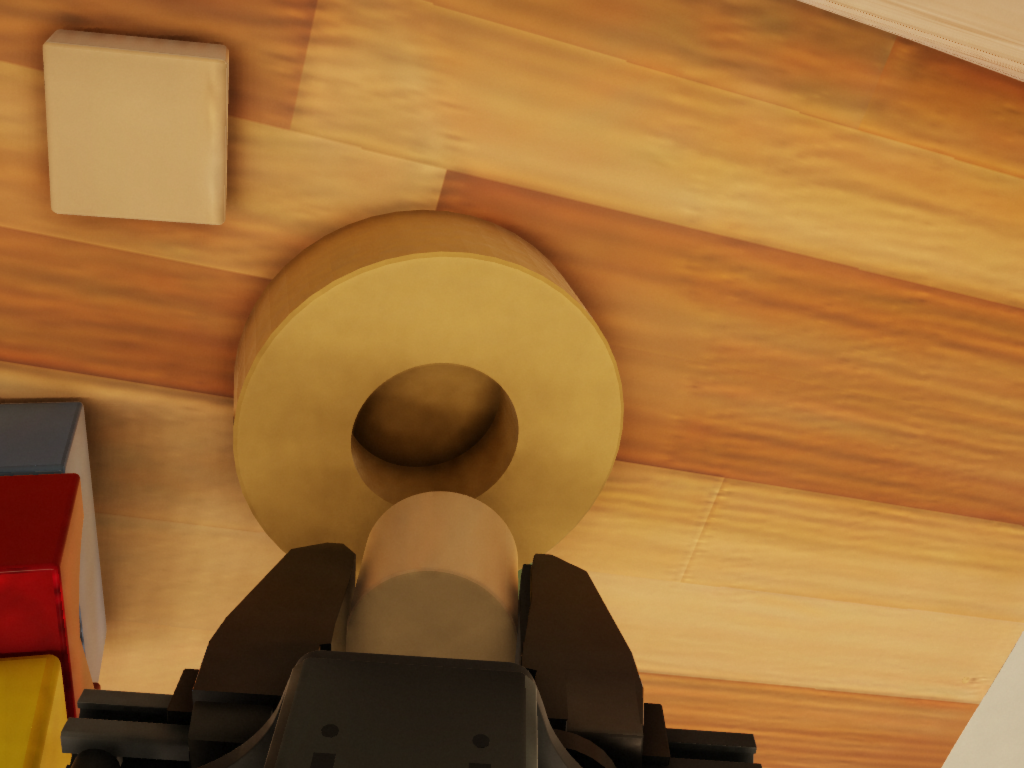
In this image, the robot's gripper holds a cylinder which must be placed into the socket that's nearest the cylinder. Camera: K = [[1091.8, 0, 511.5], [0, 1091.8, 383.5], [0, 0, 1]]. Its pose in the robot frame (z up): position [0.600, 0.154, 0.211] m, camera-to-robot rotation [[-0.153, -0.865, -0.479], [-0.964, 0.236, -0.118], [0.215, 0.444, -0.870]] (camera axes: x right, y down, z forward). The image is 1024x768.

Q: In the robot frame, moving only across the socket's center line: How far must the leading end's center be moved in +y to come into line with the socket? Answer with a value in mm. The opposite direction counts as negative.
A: -5
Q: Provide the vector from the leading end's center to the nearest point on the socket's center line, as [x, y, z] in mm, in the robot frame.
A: [16.3, -4.6, 0.0]
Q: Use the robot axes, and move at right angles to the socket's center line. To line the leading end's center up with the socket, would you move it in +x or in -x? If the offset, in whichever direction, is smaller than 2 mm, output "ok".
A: +x
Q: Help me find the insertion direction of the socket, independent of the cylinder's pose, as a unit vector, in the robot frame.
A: [0.00, 0.00, -1.00]
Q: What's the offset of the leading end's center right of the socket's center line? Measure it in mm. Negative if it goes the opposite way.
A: -5
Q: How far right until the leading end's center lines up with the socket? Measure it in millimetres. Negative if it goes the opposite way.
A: +5
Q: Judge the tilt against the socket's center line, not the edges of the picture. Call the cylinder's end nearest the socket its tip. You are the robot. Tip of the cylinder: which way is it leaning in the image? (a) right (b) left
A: a
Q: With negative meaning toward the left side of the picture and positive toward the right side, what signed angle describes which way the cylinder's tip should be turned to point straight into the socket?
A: -11°
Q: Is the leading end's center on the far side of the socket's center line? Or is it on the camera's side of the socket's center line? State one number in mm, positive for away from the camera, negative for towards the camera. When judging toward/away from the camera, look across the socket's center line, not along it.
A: +16
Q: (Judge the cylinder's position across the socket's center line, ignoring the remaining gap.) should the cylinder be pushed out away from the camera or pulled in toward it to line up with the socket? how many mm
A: pulled in toward the camera, 16 mm
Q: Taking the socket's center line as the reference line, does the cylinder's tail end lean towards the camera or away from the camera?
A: towards
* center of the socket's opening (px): (436, 439)
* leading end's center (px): (441, 558)
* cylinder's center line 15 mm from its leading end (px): (436, 600)
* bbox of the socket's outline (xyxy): [351, 362, 518, 511]
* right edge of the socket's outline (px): (516, 415)
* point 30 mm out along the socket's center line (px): (462, 523)
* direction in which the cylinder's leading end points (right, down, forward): [0.00, -0.35, 0.94]
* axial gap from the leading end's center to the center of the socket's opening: 16 mm
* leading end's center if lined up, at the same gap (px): (449, 482)
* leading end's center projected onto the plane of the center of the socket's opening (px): (428, 512)
